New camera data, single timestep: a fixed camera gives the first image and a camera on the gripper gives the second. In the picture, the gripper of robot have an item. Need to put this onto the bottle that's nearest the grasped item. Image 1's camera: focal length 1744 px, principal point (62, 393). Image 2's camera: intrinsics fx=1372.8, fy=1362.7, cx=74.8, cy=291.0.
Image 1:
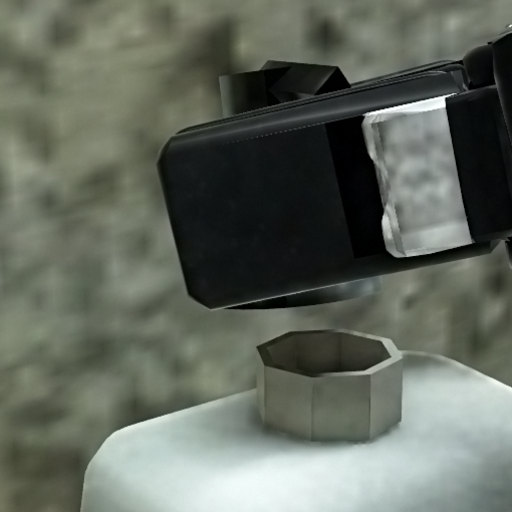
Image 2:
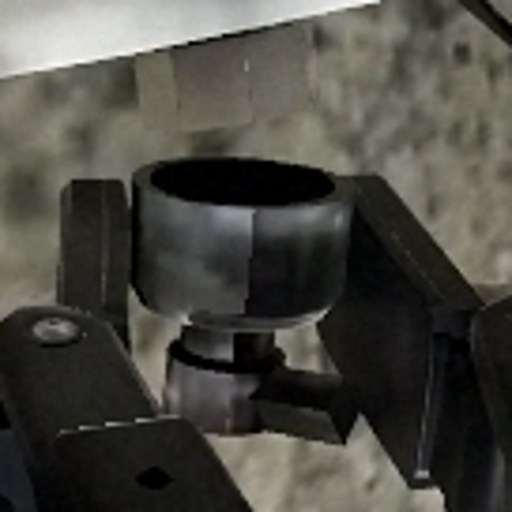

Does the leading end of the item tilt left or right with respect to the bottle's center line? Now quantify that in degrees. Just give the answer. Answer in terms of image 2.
Right, 12 degrees
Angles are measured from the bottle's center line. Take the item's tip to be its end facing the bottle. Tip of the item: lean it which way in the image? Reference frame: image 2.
Left
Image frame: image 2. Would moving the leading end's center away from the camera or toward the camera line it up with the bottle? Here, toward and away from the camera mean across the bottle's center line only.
Toward
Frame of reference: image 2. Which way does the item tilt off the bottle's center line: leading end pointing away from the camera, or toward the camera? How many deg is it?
Toward, 7 degrees
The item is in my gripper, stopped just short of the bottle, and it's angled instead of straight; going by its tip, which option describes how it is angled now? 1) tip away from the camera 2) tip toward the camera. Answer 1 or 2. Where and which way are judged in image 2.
2
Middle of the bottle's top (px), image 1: (328, 352)
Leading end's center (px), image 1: (294, 298)
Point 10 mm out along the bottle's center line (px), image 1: (329, 281)
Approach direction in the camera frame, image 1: [0.05, 0.93, 0.36]
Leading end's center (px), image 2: (242, 176)
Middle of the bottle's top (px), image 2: (232, 116)
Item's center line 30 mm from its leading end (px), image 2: (220, 410)
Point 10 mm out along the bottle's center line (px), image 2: (245, 203)
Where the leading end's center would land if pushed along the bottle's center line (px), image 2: (233, 111)
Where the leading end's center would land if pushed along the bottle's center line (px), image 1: (293, 352)
